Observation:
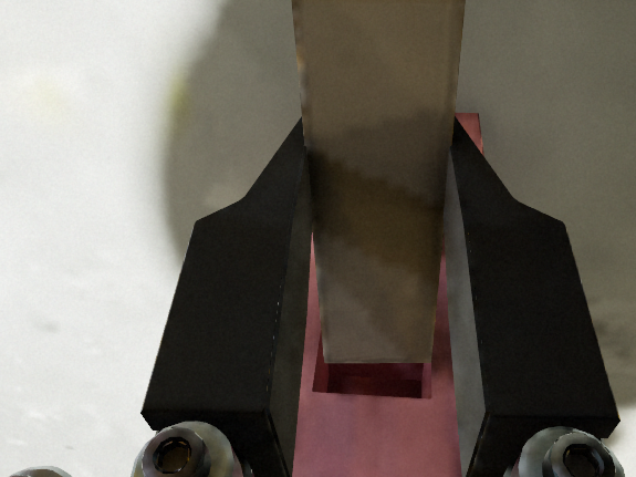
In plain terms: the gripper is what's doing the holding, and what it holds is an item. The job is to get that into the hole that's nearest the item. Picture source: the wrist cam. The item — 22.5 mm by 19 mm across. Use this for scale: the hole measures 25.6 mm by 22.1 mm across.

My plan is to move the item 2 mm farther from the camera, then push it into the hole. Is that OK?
Not yet. That move goes the wrong way. Tilt the item's back end 7° closer to the camera, pivoting on its leading end. Turn it 4° clockwise, as seen from its back end. Shift the item 2 mm closer to the camera. Then slide it straight in.

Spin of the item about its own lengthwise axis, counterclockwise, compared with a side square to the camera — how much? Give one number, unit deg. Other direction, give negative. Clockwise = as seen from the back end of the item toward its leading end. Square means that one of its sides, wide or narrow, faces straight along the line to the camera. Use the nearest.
+1

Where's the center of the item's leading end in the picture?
[377, 330]

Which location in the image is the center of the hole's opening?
[374, 352]

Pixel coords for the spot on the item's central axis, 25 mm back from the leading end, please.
[377, 241]

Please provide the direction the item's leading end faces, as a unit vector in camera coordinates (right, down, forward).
[0.03, 0.76, 0.64]

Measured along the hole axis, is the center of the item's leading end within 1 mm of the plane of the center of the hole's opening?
No

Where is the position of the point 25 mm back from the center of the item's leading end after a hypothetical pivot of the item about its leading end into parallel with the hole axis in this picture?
[379, 251]

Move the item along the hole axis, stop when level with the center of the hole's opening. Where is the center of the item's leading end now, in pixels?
[376, 344]

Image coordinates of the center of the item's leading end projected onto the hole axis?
[374, 338]

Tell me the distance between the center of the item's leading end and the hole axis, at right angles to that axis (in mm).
2
